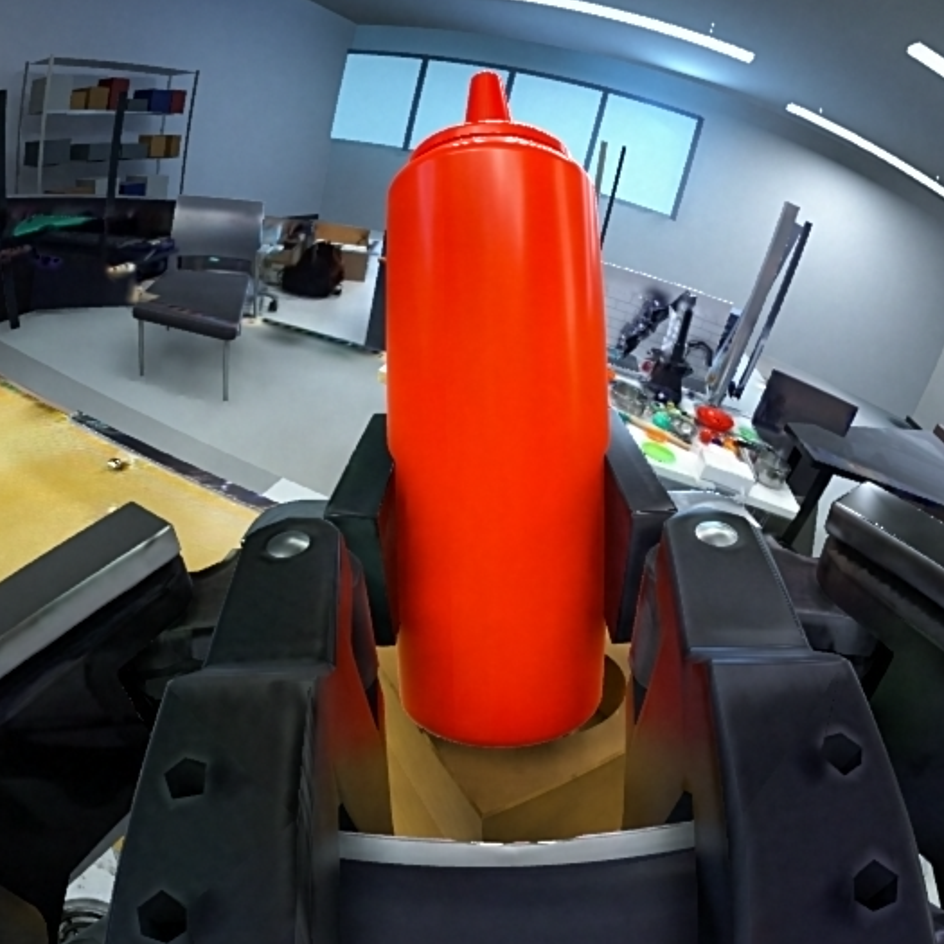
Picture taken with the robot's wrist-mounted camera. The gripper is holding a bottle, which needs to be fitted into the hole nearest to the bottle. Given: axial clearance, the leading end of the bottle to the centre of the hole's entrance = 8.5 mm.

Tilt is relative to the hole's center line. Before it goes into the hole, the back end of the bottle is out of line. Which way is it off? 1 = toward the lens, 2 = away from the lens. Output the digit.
2

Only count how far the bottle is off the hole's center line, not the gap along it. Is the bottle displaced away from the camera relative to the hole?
No

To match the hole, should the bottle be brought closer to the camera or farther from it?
Farther

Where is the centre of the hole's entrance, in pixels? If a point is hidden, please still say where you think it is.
(539, 681)

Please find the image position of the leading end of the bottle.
(500, 701)

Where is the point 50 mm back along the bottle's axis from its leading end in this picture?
(497, 401)

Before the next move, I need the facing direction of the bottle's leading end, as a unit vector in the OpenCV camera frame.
[0.02, 1.00, 0.00]

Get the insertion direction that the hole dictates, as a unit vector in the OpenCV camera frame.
[0.04, 0.98, 0.19]

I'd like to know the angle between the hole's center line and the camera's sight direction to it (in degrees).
54°

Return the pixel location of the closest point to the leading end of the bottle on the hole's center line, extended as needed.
(541, 647)

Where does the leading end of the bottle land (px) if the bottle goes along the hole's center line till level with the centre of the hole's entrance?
(501, 737)
